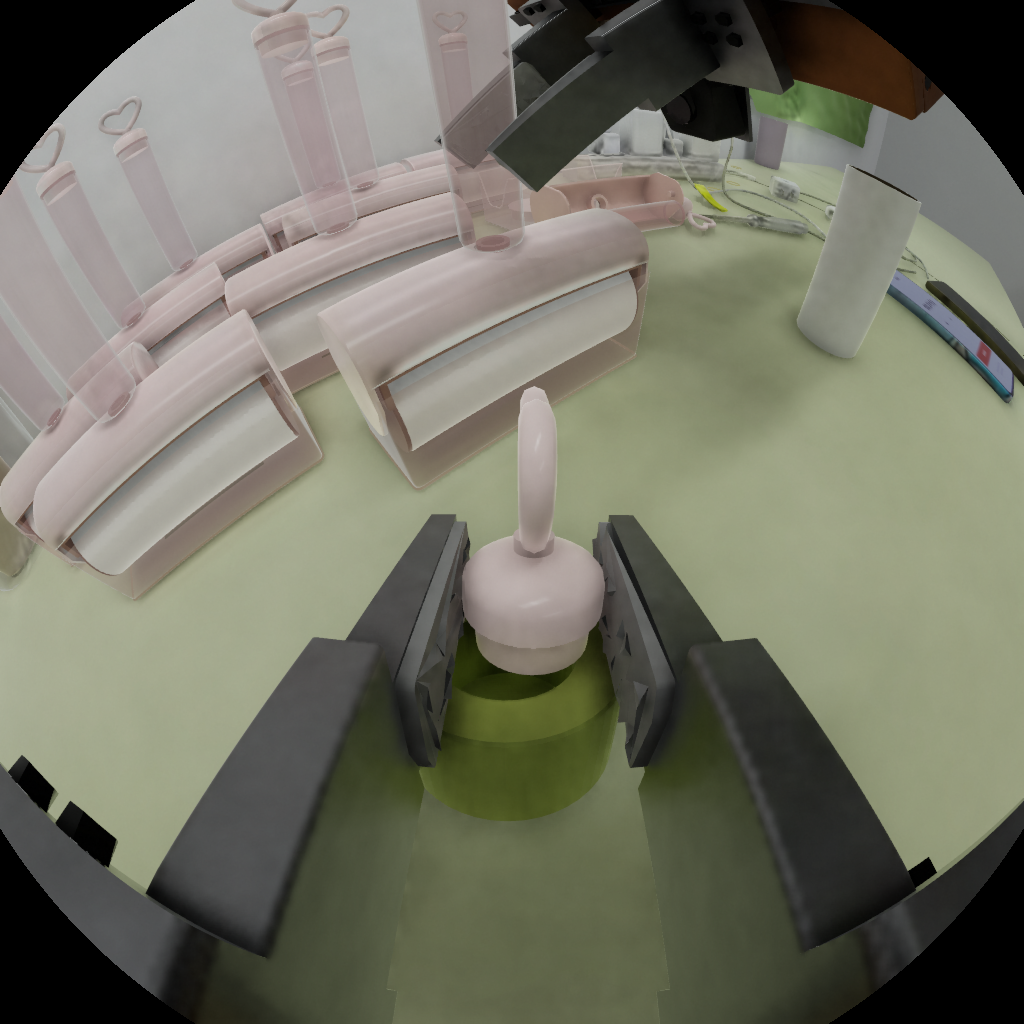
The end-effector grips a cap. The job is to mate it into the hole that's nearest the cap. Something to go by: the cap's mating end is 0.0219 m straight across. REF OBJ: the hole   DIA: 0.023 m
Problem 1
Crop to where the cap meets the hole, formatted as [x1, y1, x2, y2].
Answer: [270, 330, 800, 860]
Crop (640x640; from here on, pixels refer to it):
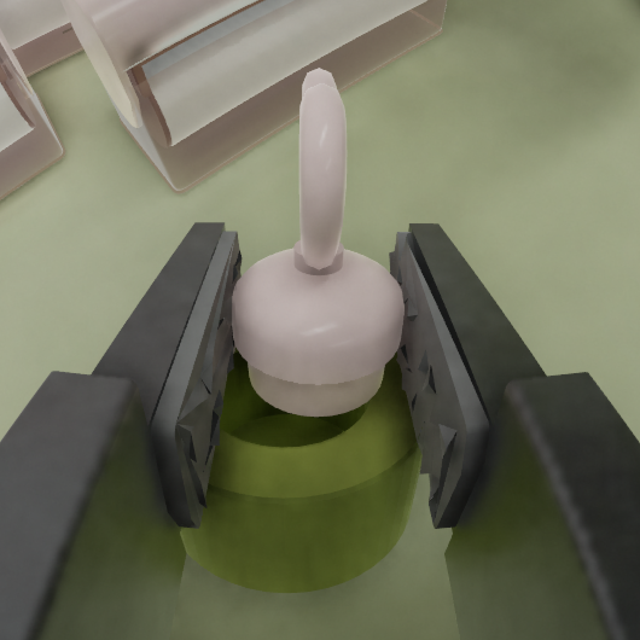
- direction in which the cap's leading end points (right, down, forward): [0.01, 0.92, 0.39]
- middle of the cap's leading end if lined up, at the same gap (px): (285, 381)

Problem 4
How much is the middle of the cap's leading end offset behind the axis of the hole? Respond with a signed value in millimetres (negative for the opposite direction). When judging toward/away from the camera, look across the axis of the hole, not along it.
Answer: 2.6

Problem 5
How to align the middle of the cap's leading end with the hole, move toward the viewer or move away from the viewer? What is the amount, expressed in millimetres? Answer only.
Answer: toward, 2.6 mm

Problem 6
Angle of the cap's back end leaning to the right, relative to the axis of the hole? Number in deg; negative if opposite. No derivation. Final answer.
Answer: 0
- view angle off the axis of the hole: 52°

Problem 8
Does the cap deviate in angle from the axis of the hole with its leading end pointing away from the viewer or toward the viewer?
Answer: away

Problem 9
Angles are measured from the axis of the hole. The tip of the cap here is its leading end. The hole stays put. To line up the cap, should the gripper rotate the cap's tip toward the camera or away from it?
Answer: Rotate the tip 4° toward the camera.
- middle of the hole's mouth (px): (285, 388)
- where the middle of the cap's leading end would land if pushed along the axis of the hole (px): (316, 376)
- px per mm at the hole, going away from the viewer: 4.5
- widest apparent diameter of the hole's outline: 170 px
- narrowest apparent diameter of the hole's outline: 104 px
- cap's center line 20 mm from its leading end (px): (318, 239)
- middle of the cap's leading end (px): (316, 369)
